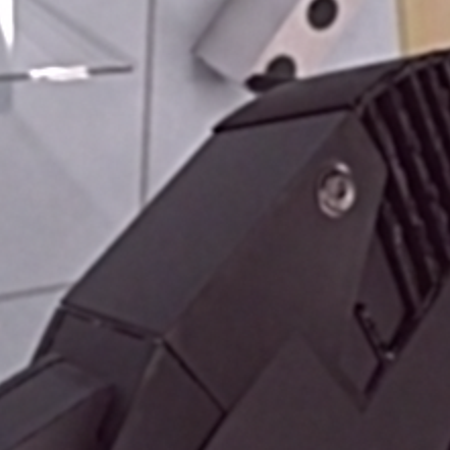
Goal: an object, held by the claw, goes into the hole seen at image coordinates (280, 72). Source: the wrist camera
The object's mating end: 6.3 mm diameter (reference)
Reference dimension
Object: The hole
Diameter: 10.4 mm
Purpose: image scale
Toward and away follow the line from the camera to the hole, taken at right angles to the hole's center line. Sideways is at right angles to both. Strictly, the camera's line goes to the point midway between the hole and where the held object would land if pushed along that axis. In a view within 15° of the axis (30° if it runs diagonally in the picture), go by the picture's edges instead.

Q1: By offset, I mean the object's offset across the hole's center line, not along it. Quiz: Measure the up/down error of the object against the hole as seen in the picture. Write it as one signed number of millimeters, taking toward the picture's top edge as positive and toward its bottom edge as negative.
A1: -7 mm

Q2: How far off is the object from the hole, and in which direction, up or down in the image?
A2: 7 mm down

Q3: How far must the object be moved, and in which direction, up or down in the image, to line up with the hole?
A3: 7 mm up

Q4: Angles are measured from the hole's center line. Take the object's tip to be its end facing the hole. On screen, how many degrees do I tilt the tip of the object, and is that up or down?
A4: 8.7°, up

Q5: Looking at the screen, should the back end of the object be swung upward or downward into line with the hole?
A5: downward

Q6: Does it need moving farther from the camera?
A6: Yes.

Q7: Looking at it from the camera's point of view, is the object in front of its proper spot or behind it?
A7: front

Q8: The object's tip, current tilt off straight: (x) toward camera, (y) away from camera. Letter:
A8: y
